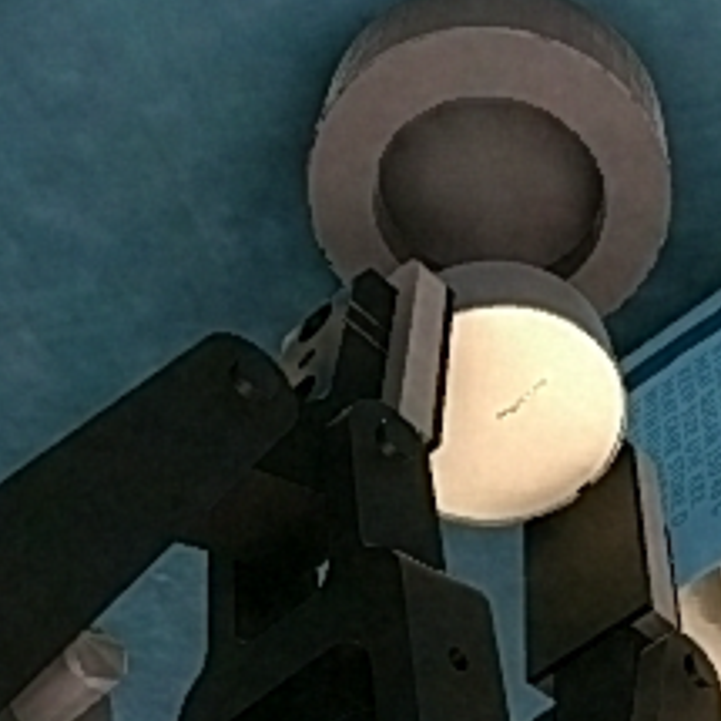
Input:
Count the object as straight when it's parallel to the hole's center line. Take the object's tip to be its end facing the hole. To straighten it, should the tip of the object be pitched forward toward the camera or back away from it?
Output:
The tip should be pitched forward toward the camera.
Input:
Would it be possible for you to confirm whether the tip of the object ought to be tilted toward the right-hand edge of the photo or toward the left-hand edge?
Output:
It ought to be tilted toward the right-hand edge.
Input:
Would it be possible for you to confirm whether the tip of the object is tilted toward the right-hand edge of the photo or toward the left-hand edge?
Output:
It is tilted toward the left-hand edge.
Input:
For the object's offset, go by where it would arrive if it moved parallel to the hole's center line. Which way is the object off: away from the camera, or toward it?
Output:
away
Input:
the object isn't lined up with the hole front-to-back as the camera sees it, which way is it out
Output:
back, away from the camera
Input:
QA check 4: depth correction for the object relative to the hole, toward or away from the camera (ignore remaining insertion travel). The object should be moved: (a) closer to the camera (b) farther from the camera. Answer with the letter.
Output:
a
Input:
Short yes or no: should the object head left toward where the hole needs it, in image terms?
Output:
Yes
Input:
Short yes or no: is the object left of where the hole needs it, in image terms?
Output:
No
